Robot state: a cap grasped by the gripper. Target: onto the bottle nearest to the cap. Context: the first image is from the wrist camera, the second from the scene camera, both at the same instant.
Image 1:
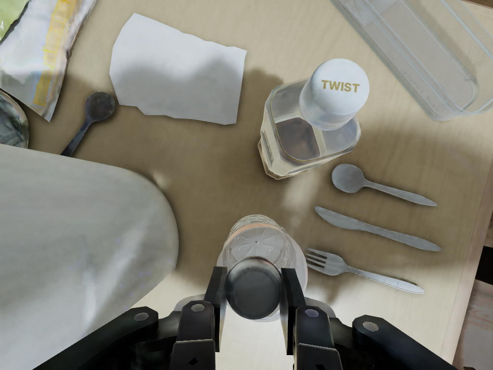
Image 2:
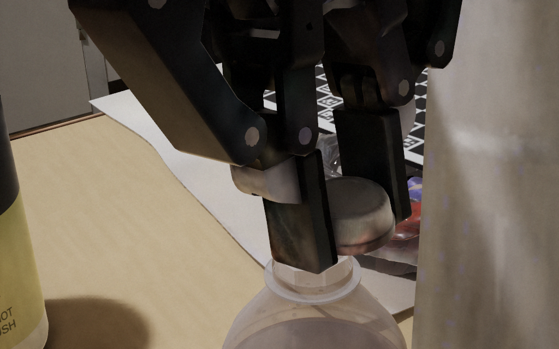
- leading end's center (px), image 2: [346, 228]
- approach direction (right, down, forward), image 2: [0.04, 0.86, 0.51]
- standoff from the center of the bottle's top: 0.9 cm
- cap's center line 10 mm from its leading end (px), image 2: [346, 200]
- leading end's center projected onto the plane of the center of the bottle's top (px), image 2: [347, 251]

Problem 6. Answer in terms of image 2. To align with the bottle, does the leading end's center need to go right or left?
left

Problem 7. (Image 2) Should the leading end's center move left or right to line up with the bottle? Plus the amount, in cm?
left, 1.1 cm
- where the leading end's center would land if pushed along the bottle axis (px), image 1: [253, 280]
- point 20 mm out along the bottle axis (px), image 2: [310, 194]
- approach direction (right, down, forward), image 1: [0.00, 0.05, 1.00]
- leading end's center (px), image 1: [253, 285]
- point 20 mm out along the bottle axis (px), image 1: [267, 312]
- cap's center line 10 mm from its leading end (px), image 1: [254, 292]
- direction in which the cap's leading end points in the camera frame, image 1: [0.00, 0.02, 1.00]
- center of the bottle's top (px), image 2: [311, 248]

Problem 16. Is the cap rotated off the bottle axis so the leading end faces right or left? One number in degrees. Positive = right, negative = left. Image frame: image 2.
+1.1
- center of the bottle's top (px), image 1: [264, 297]

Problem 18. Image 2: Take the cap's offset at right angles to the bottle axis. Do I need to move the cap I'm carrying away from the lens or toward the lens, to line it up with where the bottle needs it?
I need to move it away from the lens.

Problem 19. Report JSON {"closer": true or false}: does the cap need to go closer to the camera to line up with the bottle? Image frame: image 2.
{"closer": false}

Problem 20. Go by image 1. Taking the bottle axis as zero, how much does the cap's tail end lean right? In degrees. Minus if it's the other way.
0.0
